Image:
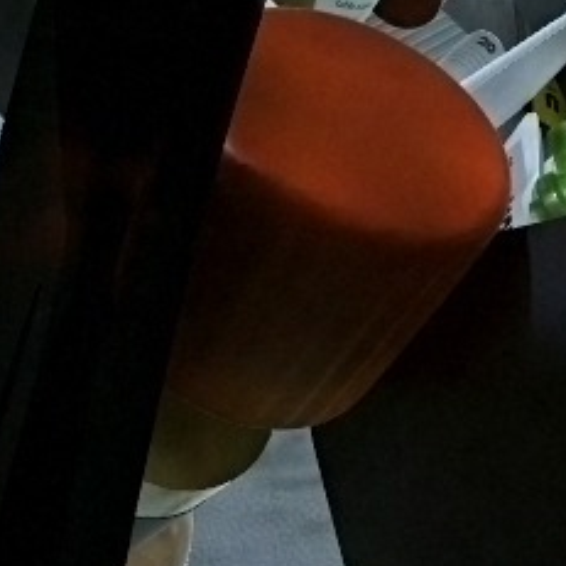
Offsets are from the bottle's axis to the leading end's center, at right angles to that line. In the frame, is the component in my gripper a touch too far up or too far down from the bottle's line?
up
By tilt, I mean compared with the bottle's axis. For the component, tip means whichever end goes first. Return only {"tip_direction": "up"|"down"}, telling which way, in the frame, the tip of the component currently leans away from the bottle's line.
{"tip_direction": "down"}
